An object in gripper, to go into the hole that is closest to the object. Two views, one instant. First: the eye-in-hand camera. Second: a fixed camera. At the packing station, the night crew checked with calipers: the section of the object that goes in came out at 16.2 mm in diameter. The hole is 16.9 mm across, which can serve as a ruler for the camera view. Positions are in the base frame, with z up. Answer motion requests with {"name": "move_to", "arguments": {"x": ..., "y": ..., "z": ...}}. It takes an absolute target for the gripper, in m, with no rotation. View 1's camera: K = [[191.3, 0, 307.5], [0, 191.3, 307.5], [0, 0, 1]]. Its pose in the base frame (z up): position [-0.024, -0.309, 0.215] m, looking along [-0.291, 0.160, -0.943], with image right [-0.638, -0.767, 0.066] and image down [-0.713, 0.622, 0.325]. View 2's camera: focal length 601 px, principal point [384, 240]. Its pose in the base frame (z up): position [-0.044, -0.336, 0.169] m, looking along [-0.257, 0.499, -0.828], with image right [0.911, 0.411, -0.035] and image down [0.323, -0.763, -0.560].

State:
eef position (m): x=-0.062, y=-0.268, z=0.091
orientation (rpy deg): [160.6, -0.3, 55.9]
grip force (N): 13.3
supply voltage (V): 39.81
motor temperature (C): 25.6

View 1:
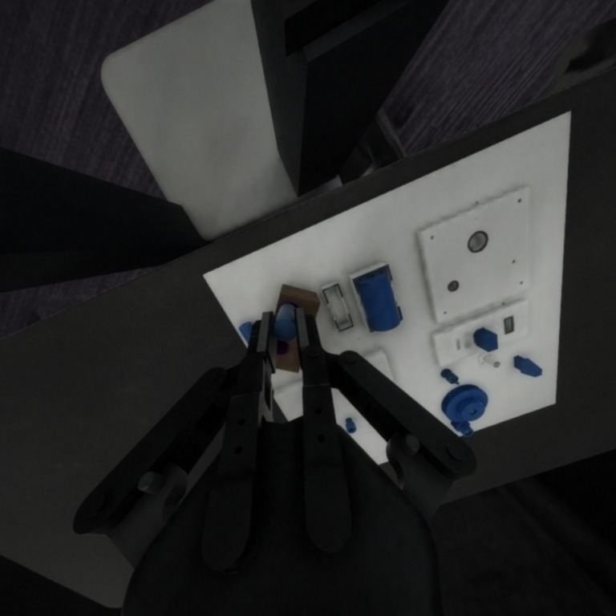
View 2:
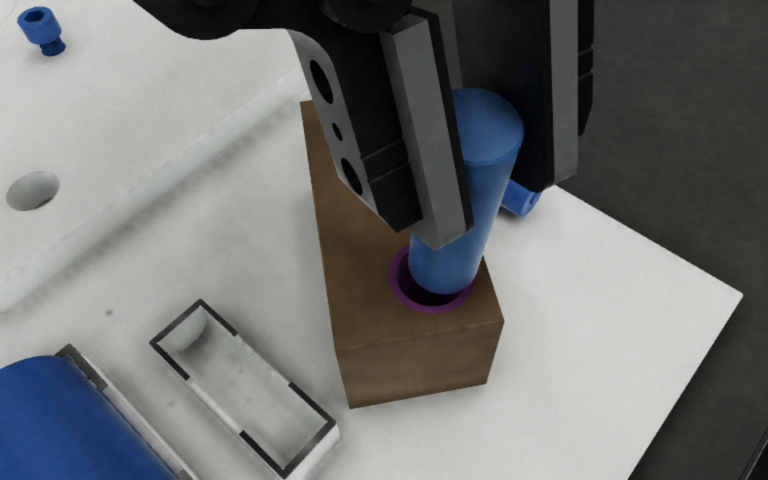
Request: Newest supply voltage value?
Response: 39.81 V
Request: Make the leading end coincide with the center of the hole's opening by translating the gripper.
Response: {"name": "move_to", "arguments": {"x": -0.064, "y": -0.269, "z": 0.087}}
